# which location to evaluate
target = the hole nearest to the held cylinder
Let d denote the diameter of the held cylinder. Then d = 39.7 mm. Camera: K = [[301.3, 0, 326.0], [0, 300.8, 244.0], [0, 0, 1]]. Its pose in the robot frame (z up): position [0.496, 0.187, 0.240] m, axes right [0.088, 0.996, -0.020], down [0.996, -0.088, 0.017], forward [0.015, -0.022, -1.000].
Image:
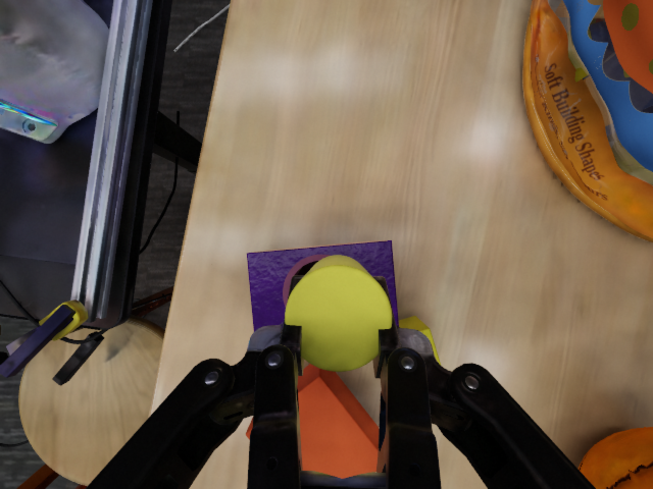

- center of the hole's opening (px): (321, 293)
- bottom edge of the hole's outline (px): (321, 326)
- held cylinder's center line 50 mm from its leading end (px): (338, 304)
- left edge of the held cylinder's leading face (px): (305, 286)
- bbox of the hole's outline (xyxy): [289, 260, 354, 326]
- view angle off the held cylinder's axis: 9°
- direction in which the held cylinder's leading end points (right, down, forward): [0.03, -0.01, 1.00]

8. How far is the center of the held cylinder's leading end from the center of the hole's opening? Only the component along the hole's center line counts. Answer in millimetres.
Hard to tell when looking along the axis: roughly 0 to 14 mm. A side view would settle it.
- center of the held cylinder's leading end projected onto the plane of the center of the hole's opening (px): (337, 286)

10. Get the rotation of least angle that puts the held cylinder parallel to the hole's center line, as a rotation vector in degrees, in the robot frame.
[-1, 0, 0]

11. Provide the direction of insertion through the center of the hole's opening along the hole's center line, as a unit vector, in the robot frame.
[0.00, 0.00, -1.00]

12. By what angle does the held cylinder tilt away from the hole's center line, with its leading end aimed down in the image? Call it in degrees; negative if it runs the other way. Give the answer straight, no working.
0

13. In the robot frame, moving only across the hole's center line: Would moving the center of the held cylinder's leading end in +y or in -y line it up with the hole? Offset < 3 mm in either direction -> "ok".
-y

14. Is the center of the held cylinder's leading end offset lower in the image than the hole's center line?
no

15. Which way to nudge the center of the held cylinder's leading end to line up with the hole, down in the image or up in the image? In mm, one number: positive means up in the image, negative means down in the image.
-4

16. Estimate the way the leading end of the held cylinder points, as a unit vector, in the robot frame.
[0.00, 0.01, -1.00]
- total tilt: 1°
